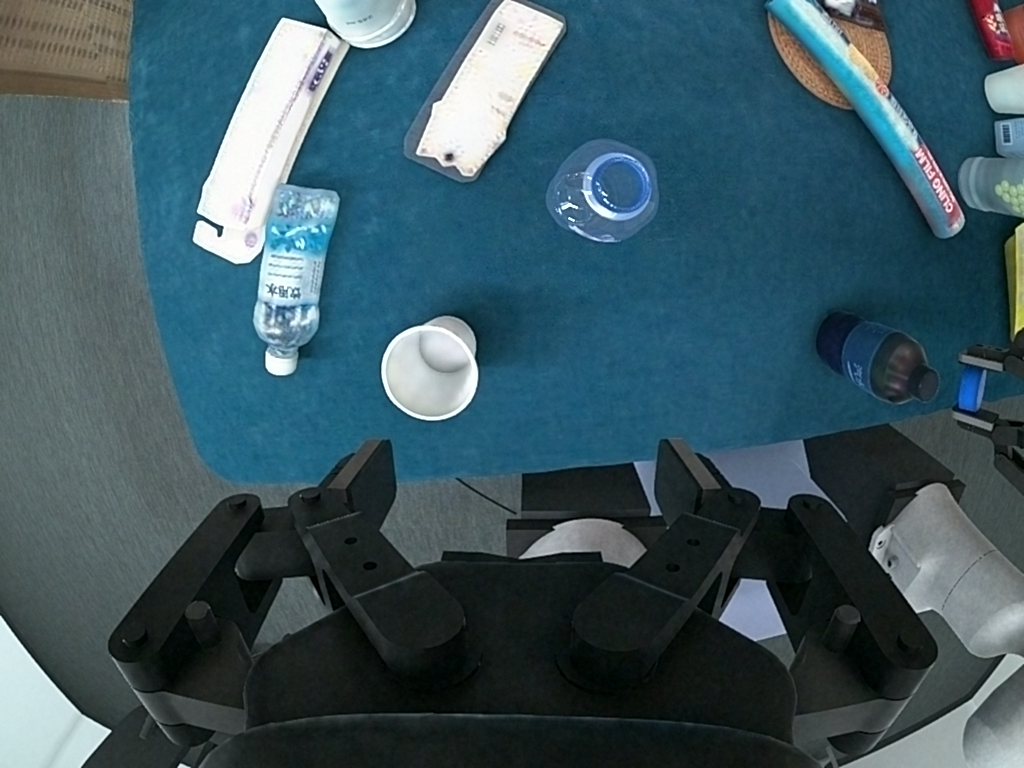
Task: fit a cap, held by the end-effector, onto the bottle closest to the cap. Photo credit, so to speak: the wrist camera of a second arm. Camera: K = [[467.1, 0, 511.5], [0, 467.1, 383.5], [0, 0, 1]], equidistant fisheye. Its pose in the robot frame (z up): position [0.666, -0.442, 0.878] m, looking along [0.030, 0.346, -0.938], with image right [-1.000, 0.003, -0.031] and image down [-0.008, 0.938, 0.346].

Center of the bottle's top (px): (930, 386)
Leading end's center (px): (964, 384)
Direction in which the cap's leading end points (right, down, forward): [-0.38, -0.21, 0.90]
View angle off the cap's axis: 79°
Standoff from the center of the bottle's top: 35.5 mm
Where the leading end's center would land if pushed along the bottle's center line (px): (934, 368)
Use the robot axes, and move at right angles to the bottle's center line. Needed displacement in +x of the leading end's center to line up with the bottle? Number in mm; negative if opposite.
0.0
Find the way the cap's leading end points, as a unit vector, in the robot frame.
[0.41, 0.11, -0.90]
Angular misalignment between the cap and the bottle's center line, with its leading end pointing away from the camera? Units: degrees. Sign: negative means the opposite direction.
-22
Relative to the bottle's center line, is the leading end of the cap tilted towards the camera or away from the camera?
Towards
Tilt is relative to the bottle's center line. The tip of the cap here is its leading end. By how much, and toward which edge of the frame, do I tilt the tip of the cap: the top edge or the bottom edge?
12° toward the top edge
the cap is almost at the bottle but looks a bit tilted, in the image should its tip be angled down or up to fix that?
its tip should be angled up.
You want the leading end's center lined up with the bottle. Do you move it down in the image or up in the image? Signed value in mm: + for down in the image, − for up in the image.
14.3
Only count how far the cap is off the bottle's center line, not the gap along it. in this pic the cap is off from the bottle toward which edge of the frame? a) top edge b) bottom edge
a
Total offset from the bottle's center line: 14.8 mm
